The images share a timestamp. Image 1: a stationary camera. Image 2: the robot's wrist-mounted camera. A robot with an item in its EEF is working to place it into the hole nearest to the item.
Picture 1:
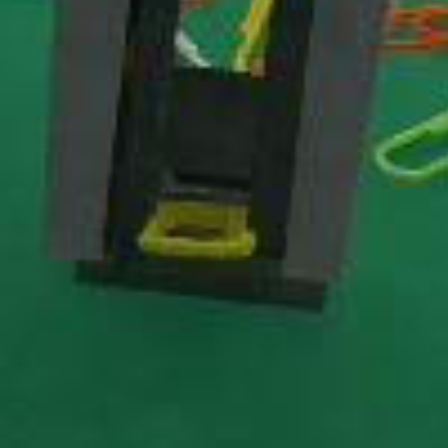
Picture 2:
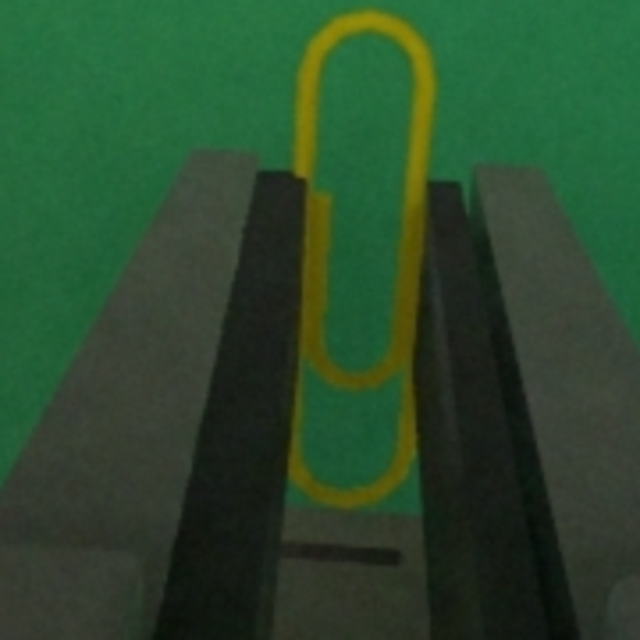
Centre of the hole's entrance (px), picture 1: [220, 185]
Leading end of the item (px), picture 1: [210, 210]
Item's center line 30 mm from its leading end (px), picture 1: [188, 244]
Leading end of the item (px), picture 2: [343, 507]
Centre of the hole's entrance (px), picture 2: [332, 553]
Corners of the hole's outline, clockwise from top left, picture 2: [260, 539], [405, 550], [405, 567], [258, 556]
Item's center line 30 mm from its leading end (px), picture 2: [377, 58]
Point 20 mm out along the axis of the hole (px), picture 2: [352, 270]
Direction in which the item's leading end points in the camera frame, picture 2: [-0.06, 0.93, 0.37]
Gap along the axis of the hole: 2.1 mm
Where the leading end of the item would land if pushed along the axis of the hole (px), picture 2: [341, 534]
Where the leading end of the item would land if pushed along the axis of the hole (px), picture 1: [211, 208]
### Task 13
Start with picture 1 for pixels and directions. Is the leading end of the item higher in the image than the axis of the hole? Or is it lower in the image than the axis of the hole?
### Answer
Lower
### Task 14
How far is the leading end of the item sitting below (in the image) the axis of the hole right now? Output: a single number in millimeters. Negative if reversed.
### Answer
1.9
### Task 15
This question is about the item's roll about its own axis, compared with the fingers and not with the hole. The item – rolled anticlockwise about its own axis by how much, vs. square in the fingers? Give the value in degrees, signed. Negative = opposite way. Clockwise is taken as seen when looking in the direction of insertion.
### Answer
2
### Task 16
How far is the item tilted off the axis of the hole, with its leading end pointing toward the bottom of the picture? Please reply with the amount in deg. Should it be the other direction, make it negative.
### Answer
-1
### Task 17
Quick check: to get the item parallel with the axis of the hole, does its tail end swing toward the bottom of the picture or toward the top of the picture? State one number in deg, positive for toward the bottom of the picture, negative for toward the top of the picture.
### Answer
-1
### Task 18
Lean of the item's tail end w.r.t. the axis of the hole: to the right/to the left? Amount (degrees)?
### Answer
0°
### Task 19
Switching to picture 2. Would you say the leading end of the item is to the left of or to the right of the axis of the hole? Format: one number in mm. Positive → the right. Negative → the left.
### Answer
0.5
